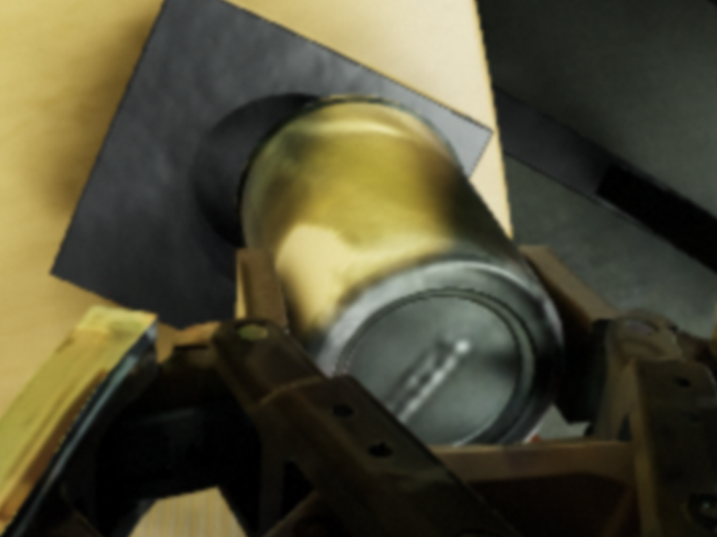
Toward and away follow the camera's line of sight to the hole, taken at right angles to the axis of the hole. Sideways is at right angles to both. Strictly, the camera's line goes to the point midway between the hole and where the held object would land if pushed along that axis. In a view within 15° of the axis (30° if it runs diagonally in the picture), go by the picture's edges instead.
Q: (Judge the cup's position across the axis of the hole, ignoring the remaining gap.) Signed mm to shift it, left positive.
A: 15 mm
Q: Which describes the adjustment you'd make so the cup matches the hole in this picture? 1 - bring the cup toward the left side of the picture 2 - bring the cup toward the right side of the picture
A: 1
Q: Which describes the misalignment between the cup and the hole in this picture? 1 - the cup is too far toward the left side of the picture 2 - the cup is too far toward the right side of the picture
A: 2
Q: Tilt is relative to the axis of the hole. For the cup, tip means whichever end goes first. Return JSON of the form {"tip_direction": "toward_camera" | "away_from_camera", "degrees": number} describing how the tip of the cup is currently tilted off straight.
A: {"tip_direction": "toward_camera", "degrees": 3}
